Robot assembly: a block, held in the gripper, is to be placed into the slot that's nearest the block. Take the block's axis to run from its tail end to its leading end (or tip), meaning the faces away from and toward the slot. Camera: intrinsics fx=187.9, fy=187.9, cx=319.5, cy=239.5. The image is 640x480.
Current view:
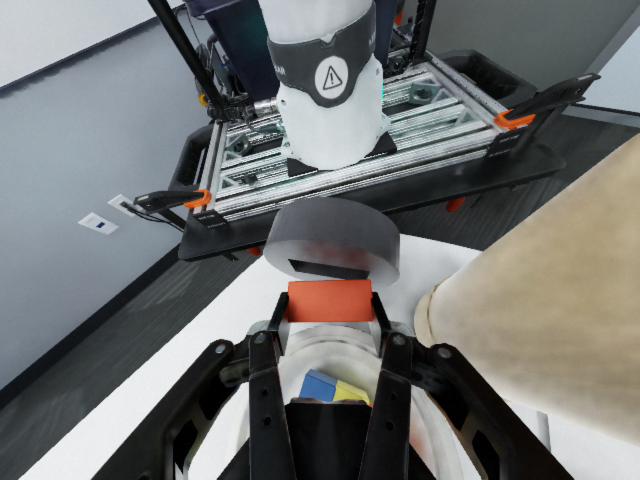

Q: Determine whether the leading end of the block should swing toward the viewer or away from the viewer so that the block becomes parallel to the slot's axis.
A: Away
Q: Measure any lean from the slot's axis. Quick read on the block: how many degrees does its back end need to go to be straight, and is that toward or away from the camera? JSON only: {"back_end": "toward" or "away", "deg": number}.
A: {"back_end": "toward", "deg": 8}
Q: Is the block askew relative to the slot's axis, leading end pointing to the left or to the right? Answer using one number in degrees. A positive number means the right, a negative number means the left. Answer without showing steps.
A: -12
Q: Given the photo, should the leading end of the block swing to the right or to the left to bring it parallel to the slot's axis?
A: Right
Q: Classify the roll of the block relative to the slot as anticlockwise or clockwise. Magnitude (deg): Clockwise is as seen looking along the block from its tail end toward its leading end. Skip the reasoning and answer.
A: Clockwise, 1°
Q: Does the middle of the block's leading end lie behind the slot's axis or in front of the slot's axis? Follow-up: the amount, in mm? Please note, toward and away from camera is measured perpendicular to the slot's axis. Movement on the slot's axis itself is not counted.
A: Can't tell exactly from this view: somewhere between 4 mm in front and 8 mm behind. A closer look or another angle would help.
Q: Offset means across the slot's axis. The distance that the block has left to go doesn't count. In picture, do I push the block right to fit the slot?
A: No
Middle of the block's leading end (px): [329, 282]
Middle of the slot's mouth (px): [328, 271]
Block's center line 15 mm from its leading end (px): [330, 302]
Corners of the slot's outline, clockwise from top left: [287, 258], [370, 271], [365, 282], [295, 271]
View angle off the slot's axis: 72°
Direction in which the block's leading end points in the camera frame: [-0.02, -0.94, 0.33]
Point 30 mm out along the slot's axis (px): [321, 309]
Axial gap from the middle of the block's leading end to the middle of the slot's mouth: 9 mm
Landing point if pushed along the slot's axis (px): [331, 271]
